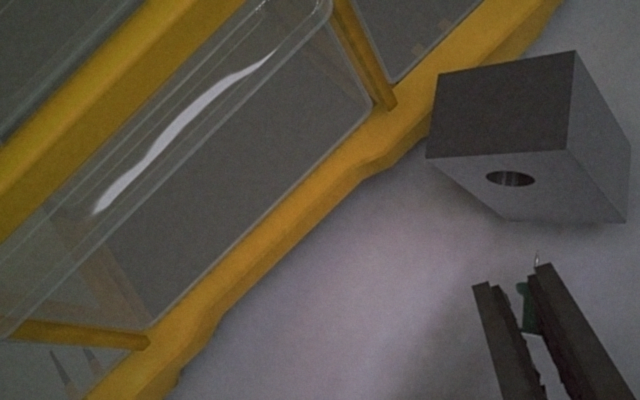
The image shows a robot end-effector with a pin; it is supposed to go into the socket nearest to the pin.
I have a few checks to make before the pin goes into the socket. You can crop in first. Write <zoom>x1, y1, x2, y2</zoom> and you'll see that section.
<zoom>350, 90, 640, 380</zoom>
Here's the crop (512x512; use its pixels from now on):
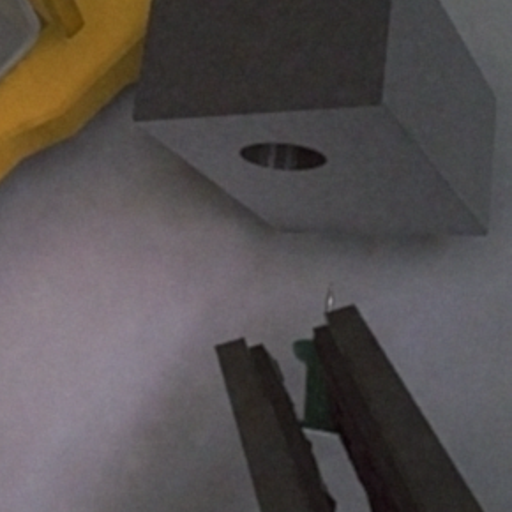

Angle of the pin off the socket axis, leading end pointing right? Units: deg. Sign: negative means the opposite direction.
0

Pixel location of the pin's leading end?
(331, 281)

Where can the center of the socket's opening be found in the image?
(282, 157)

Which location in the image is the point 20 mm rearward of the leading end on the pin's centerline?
(317, 418)

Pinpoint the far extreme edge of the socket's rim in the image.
(282, 170)

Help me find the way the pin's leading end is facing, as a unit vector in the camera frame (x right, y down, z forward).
[0.20, -0.95, 0.23]

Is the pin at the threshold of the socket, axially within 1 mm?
No

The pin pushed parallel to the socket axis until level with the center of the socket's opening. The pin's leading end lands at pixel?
(343, 166)

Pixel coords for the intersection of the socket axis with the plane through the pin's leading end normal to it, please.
(269, 270)
